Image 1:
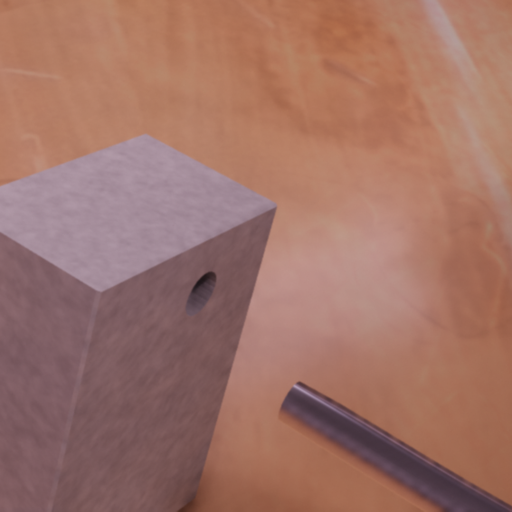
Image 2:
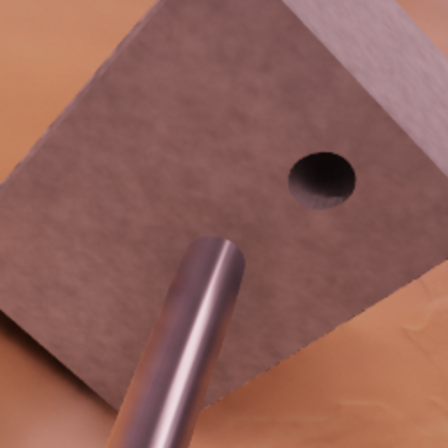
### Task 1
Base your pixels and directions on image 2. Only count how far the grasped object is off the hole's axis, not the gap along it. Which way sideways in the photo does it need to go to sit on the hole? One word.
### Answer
right

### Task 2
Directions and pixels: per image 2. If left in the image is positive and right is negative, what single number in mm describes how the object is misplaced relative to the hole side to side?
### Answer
+9.4 mm

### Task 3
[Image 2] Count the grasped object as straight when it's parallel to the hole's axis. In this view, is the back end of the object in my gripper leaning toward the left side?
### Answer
No

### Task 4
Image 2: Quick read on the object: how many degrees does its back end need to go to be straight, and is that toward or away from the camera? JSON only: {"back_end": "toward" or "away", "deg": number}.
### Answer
{"back_end": "toward", "deg": 4}
